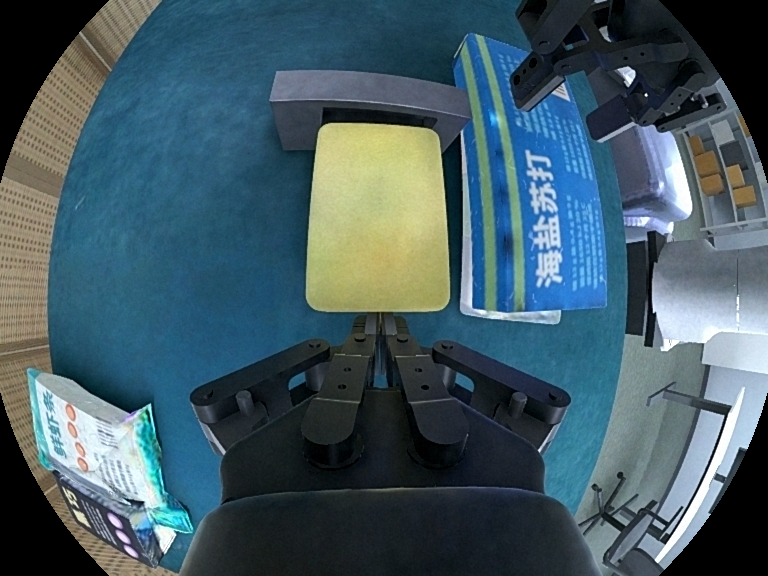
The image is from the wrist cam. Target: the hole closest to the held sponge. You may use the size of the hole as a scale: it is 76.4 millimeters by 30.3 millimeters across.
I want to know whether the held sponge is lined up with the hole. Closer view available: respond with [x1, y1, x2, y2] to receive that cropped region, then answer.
[190, 0, 560, 370]
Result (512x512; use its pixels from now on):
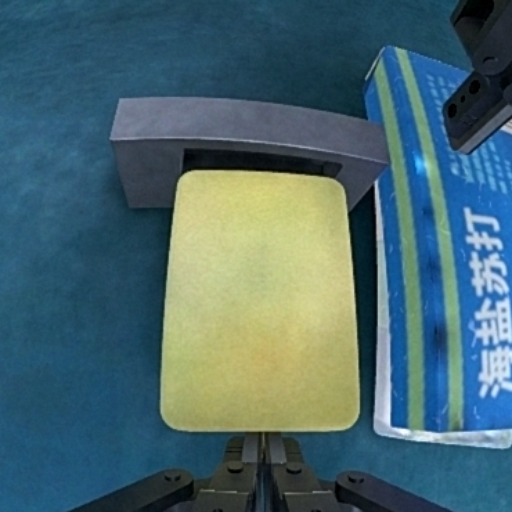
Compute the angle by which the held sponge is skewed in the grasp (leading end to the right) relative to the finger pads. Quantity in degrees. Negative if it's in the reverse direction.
-0.9
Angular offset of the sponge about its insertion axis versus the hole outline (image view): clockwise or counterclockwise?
counterclockwise
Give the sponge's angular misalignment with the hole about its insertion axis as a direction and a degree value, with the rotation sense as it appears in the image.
anticlockwise 4.8 deg
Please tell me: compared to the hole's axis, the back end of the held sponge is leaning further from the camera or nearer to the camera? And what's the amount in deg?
5.1 degrees nearer
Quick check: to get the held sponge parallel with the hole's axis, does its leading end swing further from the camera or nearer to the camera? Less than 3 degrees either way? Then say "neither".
nearer
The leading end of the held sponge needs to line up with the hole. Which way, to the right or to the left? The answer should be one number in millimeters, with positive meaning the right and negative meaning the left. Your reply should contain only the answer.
-0.5
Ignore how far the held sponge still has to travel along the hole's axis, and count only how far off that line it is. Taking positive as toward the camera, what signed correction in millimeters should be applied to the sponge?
-3.6 mm
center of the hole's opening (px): [259, 170]
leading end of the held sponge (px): [260, 187]
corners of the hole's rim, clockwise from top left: [179, 148], [344, 163], [324, 194], [180, 183]
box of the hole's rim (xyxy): [179, 148, 344, 194]
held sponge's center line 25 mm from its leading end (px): [260, 231]
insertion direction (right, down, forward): [-0.01, -1.00, 0.01]
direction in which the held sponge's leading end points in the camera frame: [0.00, -0.99, 0.10]
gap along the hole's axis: 12.7 mm
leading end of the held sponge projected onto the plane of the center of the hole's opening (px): [260, 166]
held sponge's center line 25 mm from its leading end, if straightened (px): [260, 234]
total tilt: 5.1 degrees
